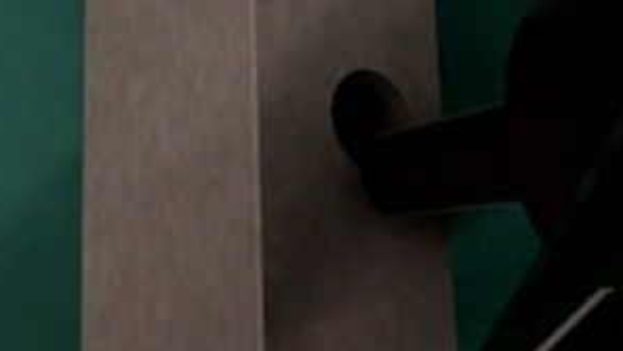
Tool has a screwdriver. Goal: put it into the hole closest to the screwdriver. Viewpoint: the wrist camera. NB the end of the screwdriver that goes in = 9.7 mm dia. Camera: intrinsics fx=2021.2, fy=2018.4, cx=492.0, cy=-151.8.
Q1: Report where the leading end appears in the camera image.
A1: (389,174)

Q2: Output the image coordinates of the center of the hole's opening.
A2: (373,121)

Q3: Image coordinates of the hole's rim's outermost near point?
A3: (336,136)

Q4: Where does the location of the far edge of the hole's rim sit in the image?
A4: (409,107)

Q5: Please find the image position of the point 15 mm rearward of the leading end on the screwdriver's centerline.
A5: (508,153)

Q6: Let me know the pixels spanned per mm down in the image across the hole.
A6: 10.2

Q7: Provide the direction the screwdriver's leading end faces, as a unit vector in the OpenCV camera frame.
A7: [-0.77, 0.23, 0.60]

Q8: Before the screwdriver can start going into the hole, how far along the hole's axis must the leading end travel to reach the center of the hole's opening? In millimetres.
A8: 1 mm

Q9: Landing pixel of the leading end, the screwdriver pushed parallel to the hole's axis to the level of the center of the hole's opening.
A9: (380,178)

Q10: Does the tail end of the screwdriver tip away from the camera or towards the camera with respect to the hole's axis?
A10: Away

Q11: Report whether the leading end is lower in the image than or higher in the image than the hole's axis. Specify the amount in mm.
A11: 5 mm lower

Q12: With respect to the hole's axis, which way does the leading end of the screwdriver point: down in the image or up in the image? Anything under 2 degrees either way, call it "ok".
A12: Up

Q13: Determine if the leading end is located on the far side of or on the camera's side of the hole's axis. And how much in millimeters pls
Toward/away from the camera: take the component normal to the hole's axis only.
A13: 2 mm to the camera's side

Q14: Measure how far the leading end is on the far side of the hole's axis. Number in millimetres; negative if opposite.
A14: -2
